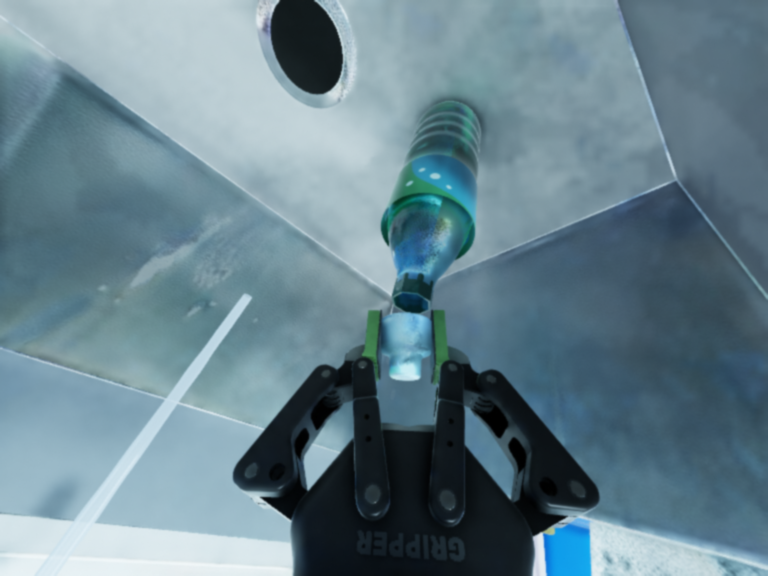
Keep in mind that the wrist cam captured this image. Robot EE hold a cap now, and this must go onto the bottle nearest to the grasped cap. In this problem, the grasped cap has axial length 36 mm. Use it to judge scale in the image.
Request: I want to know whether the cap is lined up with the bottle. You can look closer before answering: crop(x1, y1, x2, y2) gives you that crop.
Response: crop(340, 280, 500, 440)
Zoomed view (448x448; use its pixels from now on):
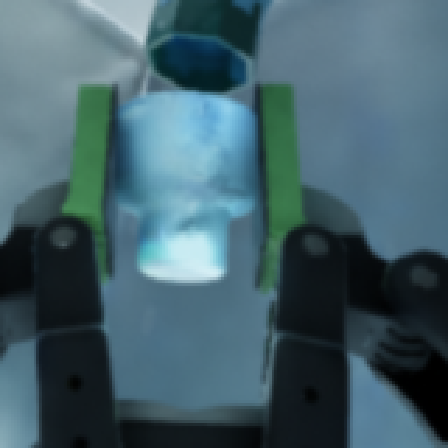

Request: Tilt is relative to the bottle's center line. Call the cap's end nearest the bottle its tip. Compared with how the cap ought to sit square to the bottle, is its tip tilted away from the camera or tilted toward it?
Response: Toward it

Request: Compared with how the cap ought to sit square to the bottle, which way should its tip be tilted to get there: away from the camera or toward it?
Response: Away from the camera

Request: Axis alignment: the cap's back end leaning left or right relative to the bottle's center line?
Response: Right

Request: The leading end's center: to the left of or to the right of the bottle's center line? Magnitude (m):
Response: Left, 0.0005 m

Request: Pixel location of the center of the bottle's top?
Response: (198, 66)

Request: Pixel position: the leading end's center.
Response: (185, 118)

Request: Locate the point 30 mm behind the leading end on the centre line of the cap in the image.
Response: (182, 246)

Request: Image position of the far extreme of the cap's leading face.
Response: (178, 144)

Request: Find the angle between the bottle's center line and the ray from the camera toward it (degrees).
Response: 57.9 degrees

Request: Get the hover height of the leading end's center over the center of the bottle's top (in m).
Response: 0.0163 m

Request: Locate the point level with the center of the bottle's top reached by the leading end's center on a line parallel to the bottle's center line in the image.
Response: (197, 62)

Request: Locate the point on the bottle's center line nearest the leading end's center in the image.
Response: (186, 122)
